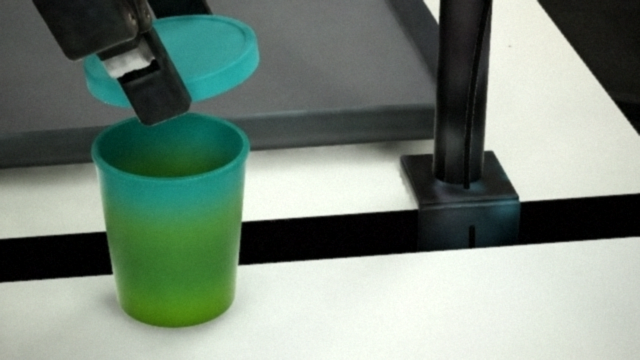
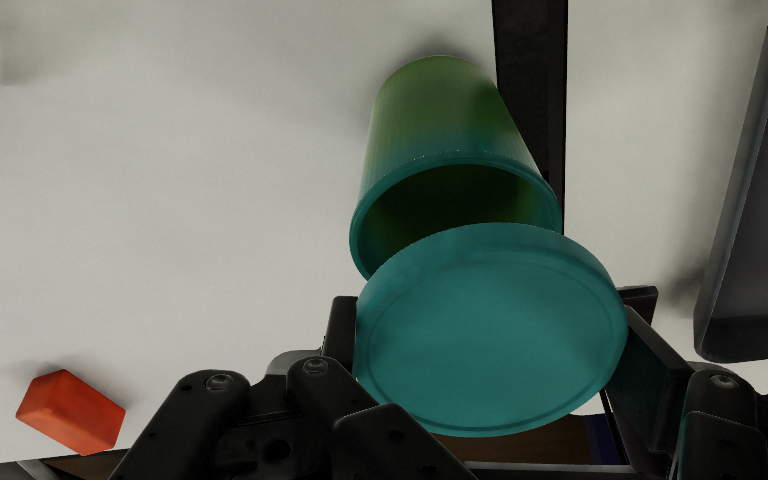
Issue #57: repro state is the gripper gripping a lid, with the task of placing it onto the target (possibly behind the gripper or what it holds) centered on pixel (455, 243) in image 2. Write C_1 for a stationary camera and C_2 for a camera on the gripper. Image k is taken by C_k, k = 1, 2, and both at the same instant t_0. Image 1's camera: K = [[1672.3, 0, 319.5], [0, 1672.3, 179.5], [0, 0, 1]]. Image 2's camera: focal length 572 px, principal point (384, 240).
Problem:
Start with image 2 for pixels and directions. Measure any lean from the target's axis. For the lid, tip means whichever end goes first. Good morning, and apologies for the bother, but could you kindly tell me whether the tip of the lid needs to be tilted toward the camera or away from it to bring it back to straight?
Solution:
Toward

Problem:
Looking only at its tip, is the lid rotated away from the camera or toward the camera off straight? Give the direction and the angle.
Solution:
Away from the camera, 8°

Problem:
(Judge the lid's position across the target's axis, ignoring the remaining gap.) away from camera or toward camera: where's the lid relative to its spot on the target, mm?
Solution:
away from camera, 3 mm

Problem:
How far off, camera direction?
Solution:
3 mm too far from the camera.

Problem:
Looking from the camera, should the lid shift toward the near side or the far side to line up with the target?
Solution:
Near side

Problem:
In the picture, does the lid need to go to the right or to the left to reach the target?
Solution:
It needs to go to the left.
